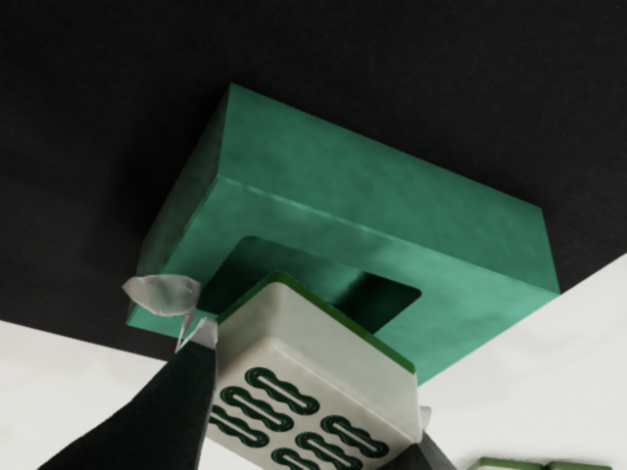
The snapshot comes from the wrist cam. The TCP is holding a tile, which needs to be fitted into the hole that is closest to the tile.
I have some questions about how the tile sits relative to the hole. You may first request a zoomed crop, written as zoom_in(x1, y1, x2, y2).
zoom_in(100, 80, 490, 470)
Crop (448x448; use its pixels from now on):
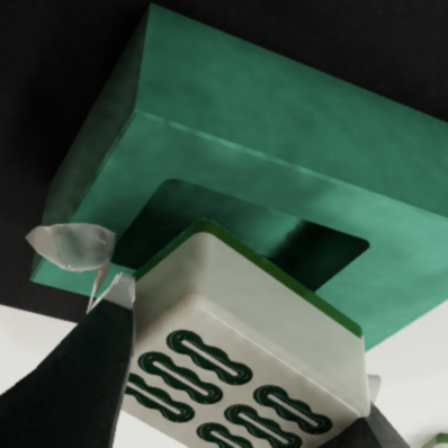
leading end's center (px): [233, 314]
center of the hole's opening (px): [235, 252]
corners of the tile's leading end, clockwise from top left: [97, 301], [204, 210], [368, 328], [256, 399]
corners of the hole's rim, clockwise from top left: [167, 175], [375, 242], [289, 312], [103, 261]
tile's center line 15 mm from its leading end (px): [228, 374]
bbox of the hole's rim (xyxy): [103, 175, 375, 312]
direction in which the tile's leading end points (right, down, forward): [0.04, -0.60, 0.80]
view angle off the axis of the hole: 58°
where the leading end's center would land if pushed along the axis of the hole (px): [234, 270]
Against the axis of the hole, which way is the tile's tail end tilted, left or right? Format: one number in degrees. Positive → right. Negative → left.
-1
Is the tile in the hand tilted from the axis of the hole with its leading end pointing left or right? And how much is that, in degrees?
1° right
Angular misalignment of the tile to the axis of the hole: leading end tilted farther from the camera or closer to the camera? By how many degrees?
16° farther
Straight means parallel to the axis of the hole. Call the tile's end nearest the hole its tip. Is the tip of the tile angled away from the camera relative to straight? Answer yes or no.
yes
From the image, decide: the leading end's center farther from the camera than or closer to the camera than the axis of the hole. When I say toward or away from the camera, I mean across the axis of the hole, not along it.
farther
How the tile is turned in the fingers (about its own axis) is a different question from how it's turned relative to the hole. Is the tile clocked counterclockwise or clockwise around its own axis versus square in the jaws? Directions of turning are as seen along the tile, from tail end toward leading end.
clockwise
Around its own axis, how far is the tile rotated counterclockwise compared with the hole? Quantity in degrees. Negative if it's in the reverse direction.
-14
